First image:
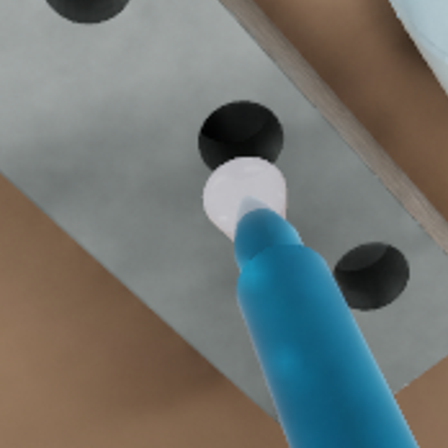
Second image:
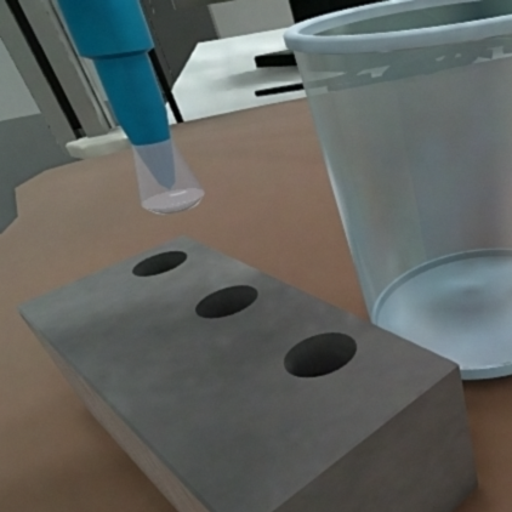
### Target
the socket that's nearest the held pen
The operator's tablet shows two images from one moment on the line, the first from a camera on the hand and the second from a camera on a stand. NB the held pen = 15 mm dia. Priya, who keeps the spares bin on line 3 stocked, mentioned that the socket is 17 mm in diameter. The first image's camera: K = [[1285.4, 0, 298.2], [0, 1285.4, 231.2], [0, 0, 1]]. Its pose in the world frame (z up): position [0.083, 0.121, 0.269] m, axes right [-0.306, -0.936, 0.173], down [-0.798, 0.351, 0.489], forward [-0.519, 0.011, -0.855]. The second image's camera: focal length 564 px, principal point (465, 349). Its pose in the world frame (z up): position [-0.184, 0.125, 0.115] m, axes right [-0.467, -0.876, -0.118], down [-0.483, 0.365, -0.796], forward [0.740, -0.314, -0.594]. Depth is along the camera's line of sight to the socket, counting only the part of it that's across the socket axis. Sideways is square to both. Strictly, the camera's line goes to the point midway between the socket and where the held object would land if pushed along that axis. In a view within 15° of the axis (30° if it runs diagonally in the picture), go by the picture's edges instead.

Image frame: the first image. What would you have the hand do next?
Tilt the held pen's back end 3 degrees to the left, pivoting on its leading end. Move the held pen 2.4 mm to the right and 4.0 mm away from the viewer. Then push it straight in.
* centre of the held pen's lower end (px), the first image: (243, 191)
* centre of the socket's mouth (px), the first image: (241, 140)
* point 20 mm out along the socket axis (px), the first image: (255, 187)
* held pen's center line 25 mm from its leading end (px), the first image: (270, 256)
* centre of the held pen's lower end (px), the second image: (176, 206)
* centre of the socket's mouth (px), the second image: (227, 301)
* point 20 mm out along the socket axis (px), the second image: (198, 235)
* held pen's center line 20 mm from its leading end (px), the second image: (144, 123)
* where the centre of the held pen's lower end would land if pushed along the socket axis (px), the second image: (217, 297)
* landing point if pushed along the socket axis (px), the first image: (224, 126)
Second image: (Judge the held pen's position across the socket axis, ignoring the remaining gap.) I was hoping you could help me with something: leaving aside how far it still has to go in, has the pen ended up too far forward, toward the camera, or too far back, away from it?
back
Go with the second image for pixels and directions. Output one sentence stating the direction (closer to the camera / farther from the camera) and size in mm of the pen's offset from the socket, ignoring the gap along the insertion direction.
The pen is 4.2 mm farther from the camera.
